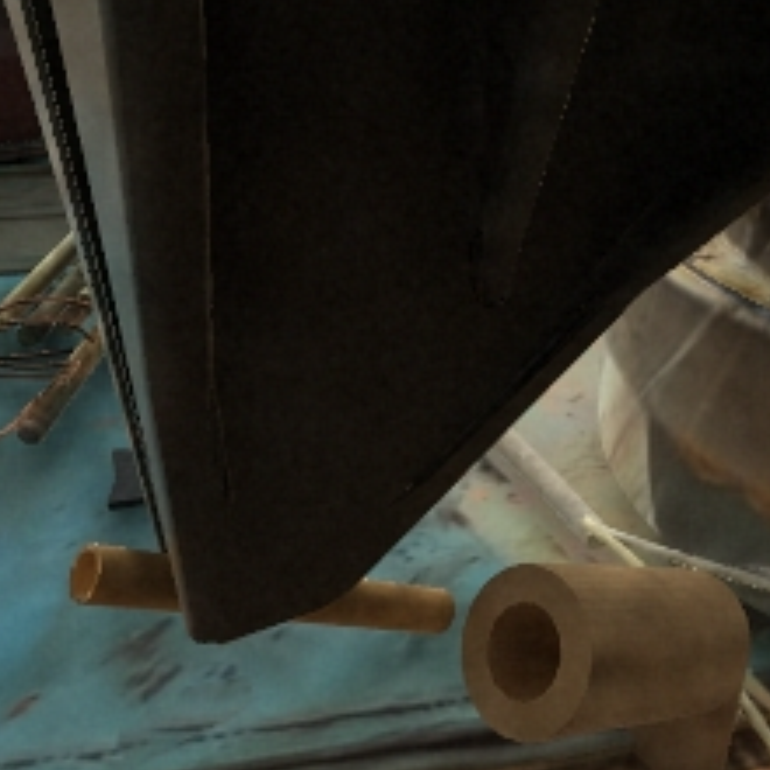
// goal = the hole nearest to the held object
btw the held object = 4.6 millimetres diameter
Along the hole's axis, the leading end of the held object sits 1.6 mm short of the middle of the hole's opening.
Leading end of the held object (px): [439, 611]
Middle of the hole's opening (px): [523, 651]
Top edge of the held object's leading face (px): [441, 588]
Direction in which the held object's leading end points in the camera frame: [0.58, 0.24, 0.77]
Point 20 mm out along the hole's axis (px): [360, 661]
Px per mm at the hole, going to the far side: 7.8
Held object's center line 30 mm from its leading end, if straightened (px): [160, 615]
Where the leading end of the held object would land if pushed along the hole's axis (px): [450, 611]
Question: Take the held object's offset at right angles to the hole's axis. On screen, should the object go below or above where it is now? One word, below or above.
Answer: below
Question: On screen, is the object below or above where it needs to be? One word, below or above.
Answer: above
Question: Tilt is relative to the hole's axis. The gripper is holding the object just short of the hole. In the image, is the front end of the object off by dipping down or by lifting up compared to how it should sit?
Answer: down
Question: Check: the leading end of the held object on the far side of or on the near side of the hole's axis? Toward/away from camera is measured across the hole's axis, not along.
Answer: Far side
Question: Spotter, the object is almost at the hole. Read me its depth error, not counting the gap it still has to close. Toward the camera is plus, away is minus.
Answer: -9.8 mm
